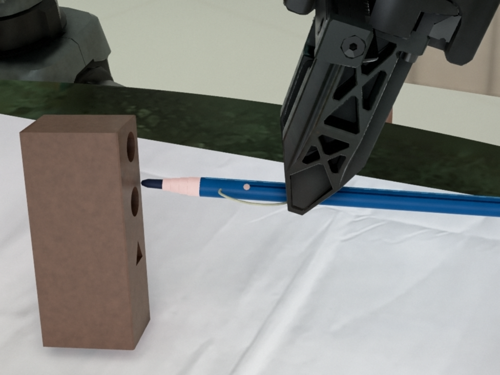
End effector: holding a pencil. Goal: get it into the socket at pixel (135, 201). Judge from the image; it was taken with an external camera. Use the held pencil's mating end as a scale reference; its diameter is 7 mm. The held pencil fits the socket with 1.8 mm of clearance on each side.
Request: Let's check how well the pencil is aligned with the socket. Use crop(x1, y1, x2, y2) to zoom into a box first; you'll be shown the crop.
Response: crop(110, 130, 210, 230)
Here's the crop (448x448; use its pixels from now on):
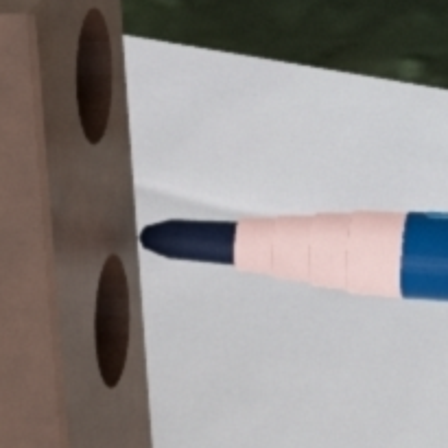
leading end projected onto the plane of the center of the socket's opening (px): [125, 236]
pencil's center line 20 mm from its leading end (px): [388, 254]

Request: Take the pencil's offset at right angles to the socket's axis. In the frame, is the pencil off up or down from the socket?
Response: up

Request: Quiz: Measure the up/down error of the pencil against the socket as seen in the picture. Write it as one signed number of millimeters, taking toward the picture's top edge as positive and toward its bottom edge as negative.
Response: +7 mm

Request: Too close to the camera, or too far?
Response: Too far.

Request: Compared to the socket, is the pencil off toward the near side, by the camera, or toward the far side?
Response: Toward the far side, 4 mm.
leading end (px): [138, 236]
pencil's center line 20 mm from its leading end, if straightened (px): [385, 240]
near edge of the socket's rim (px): [94, 321]
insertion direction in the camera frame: [-0.99, -0.01, 0.14]

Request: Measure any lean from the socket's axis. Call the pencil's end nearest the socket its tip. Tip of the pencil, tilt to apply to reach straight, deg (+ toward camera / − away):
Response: -5°

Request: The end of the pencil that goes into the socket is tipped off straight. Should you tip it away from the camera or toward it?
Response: away
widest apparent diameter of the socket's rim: 135 px
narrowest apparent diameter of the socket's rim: 35 px
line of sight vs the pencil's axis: 81°
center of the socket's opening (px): [112, 321]
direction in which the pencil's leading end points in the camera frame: [-1.00, -0.07, 0.05]
